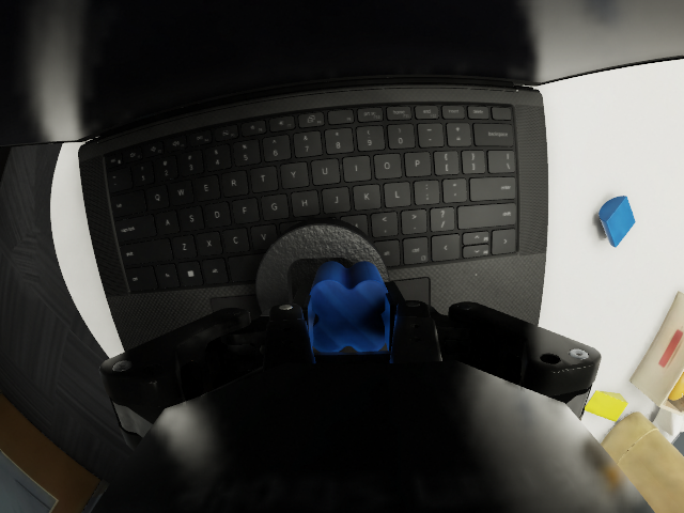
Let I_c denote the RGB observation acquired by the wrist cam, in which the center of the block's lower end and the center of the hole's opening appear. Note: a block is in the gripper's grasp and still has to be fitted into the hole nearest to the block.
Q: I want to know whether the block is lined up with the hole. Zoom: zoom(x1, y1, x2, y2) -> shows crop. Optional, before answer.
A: zoom(210, 140, 450, 380)
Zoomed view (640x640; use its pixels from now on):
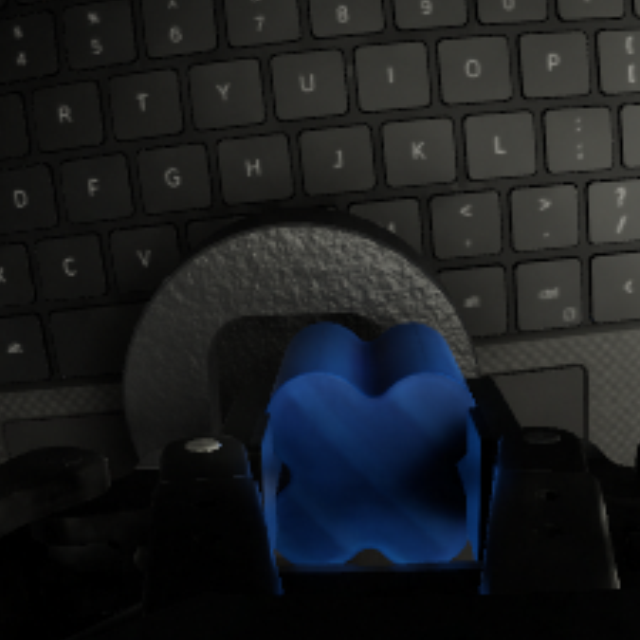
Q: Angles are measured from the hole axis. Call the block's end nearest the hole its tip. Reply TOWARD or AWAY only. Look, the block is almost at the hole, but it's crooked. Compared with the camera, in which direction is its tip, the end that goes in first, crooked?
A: AWAY
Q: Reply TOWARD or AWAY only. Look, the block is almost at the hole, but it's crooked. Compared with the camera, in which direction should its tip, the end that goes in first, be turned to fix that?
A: TOWARD
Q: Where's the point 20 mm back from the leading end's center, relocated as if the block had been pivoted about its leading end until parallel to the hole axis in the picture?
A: [372, 442]
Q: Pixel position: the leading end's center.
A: [367, 404]
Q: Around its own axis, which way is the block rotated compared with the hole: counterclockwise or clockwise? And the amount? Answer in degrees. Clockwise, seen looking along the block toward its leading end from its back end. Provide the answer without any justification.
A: 1.3° clockwise
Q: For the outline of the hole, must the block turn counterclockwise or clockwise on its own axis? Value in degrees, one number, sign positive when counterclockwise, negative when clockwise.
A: +1.3
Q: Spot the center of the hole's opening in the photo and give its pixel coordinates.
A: [301, 404]
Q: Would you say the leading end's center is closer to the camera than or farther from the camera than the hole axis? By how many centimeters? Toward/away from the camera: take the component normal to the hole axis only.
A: 0.1 cm closer
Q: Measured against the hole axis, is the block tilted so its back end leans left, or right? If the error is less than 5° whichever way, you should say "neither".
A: neither
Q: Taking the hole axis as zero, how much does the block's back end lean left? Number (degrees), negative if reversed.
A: +1.4
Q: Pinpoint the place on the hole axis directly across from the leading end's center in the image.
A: [300, 410]
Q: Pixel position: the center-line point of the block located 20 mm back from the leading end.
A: [369, 434]
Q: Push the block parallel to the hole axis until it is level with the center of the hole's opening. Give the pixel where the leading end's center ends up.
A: [366, 397]
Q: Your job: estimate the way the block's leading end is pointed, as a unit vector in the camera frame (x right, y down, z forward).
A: [0.00, -0.18, 0.98]
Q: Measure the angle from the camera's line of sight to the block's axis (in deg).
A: 16.6
